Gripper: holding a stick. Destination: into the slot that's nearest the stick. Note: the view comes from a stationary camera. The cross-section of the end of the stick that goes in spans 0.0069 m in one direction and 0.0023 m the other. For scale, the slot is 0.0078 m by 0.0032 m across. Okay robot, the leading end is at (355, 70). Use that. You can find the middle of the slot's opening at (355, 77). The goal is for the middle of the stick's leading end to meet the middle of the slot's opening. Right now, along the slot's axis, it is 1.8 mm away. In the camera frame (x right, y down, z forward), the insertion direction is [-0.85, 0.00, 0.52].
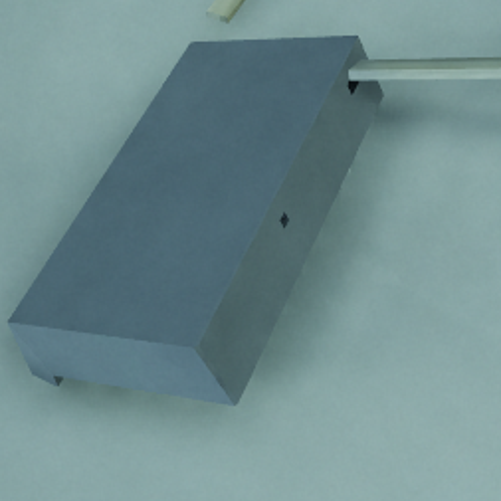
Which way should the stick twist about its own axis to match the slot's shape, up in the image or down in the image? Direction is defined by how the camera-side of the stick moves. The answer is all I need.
Down
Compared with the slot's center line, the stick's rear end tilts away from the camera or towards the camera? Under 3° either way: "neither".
neither
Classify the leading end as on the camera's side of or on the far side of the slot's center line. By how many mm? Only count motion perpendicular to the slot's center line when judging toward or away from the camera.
3.5 mm to the camera's side
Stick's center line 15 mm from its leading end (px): (420, 69)
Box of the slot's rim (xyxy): [347, 60, 364, 95]
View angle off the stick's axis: 61°
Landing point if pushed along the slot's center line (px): (348, 70)
